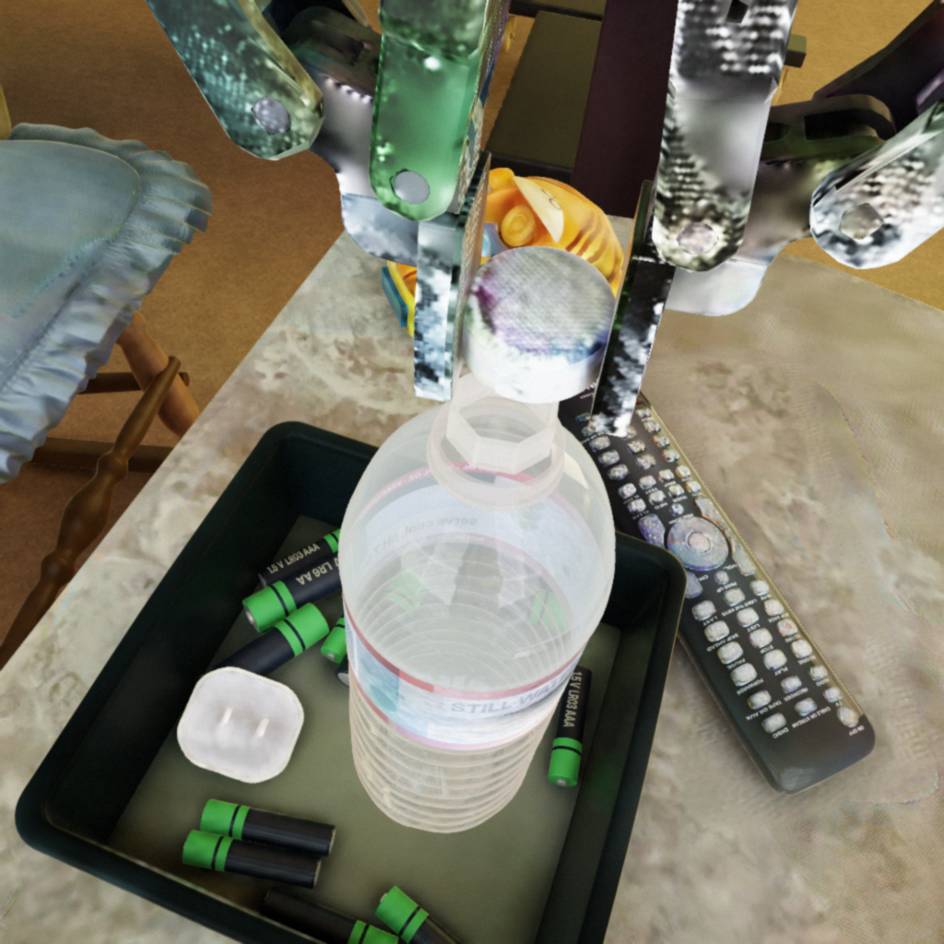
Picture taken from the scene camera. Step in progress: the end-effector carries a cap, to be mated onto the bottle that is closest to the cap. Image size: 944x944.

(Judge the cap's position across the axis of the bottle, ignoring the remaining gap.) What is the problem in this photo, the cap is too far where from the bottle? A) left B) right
B

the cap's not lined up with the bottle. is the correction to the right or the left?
to the left

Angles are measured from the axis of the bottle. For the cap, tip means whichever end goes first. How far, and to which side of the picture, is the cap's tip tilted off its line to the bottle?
2° to the right

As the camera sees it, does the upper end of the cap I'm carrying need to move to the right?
Yes

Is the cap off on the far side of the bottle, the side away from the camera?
Yes

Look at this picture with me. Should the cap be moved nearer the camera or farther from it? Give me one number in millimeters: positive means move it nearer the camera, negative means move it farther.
+3.3 mm

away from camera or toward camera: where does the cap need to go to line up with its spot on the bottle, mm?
toward camera, 3.3 mm

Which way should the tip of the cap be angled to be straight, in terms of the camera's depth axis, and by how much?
Toward the camera, 10°

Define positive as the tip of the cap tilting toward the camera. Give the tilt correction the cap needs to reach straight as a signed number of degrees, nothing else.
10
